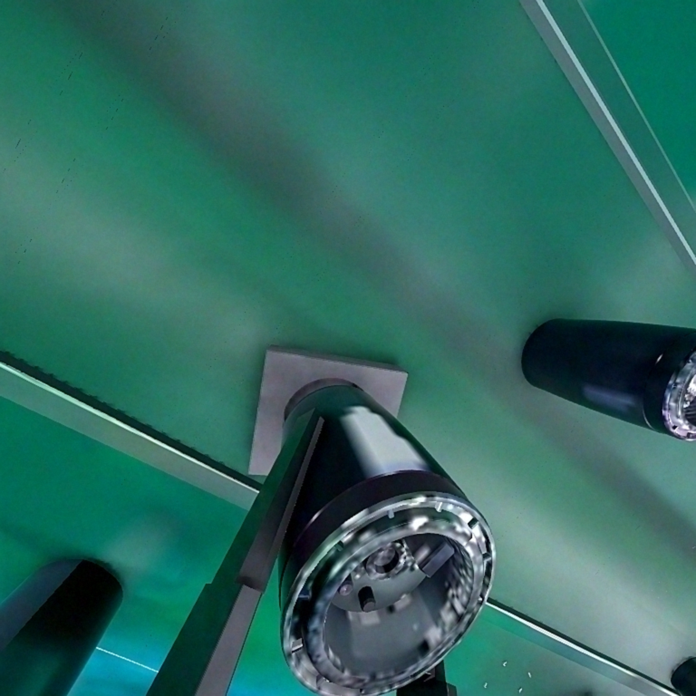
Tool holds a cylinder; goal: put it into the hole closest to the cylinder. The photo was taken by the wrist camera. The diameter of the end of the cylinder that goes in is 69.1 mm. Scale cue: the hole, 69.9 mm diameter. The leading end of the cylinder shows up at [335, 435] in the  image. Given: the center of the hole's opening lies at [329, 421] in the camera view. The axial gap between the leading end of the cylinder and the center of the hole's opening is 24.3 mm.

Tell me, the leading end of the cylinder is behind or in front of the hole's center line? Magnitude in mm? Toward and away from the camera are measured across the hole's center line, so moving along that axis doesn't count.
In front, 3.4 mm
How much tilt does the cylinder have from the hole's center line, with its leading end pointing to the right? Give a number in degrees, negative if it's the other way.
-6
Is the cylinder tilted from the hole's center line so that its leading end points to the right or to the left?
Left
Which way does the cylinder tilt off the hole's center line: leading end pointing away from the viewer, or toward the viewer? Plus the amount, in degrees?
Away, 1 degree
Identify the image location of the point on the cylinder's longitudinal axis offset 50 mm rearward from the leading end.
[358, 492]
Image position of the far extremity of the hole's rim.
[336, 461]
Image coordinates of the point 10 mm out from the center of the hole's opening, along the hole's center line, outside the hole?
[330, 428]
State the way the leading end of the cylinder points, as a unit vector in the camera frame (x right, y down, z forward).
[-0.25, -0.15, 0.95]
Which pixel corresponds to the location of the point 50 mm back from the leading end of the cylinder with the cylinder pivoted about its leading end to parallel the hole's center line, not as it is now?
[348, 498]
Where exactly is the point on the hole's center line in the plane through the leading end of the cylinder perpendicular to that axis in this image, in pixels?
[332, 440]
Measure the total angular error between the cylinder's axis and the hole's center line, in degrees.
6 degrees
